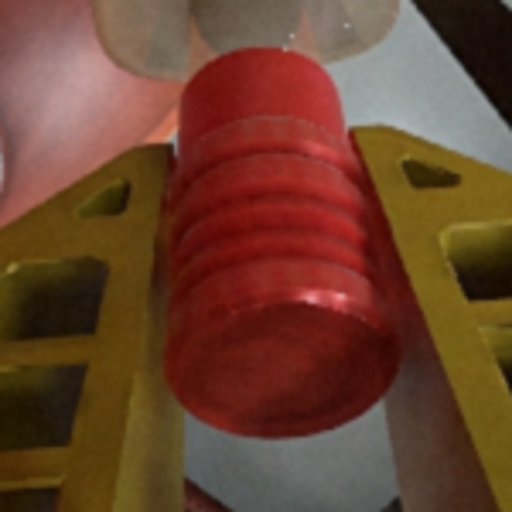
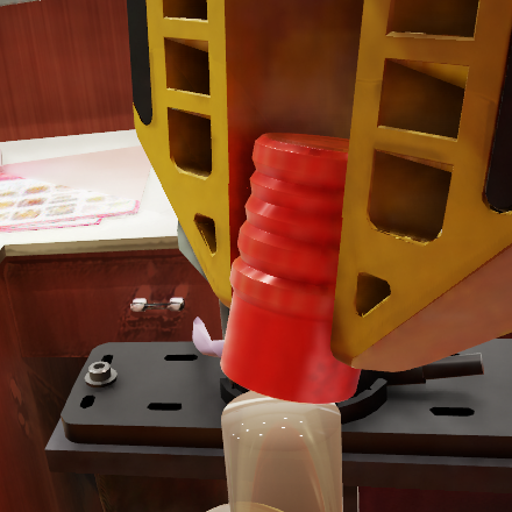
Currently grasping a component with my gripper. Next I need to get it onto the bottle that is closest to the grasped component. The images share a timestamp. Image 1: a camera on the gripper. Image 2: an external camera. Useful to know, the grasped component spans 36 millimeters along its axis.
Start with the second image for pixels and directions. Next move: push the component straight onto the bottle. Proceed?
Not yet. Tilt the component's tail end 14 degrees left and 12 degrees to the near side, pivoting on its leading end. Shift the component 1.3 mm left and 1.3 mm to the near side. Then slide it straight on.
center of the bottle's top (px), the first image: (255, 76)
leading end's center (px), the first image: (259, 108)
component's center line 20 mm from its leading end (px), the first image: (270, 232)
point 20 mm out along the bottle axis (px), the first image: (262, 142)
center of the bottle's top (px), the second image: (279, 417)
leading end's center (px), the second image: (286, 378)
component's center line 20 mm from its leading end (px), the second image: (312, 255)
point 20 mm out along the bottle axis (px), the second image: (272, 306)
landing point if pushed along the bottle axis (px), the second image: (288, 411)
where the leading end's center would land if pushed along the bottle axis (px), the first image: (257, 89)
